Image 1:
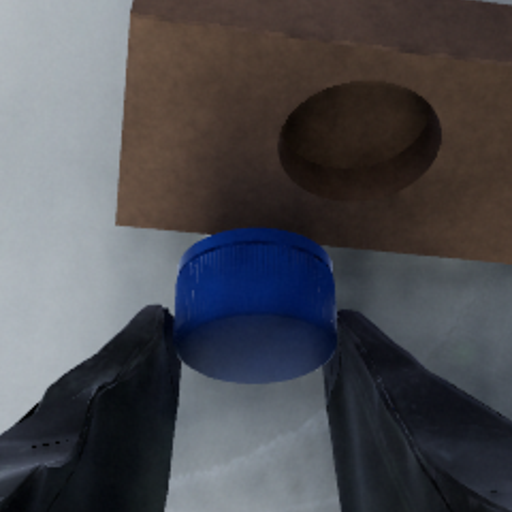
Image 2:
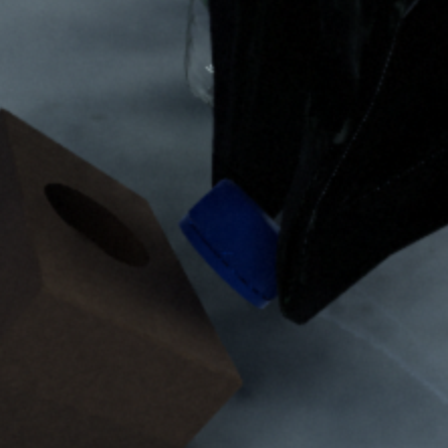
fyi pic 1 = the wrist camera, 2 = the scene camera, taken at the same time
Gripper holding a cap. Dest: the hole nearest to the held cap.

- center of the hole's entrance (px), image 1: [359, 145]
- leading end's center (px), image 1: [255, 271]
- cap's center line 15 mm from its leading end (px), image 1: [256, 348]
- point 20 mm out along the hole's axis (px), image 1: [375, 228]
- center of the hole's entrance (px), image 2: [99, 224]
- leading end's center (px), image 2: [221, 264]
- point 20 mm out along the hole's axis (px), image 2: [150, 161]
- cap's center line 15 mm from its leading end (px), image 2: [266, 221]
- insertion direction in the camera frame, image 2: [-0.66, 0.73, 0.20]
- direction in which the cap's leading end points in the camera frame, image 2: [-0.72, 0.68, 0.11]
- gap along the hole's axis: 12.3 mm
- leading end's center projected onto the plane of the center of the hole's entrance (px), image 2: [189, 301]
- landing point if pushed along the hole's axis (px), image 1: [254, 222]
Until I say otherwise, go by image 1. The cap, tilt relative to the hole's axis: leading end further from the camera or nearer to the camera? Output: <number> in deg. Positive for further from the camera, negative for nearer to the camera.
-7
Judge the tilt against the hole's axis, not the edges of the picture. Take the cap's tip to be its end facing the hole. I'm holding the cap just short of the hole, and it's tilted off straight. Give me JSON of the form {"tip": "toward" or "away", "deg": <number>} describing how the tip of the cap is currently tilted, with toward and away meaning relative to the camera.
{"tip": "toward", "deg": 7}
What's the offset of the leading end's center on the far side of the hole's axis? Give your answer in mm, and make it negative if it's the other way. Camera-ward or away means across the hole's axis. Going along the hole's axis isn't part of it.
18.5
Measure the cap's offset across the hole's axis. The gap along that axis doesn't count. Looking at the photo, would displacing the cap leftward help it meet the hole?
No
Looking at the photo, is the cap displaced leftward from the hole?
Yes
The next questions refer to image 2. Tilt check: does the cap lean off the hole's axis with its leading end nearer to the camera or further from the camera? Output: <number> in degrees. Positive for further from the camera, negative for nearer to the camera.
-4
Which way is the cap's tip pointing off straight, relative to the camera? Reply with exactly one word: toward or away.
toward
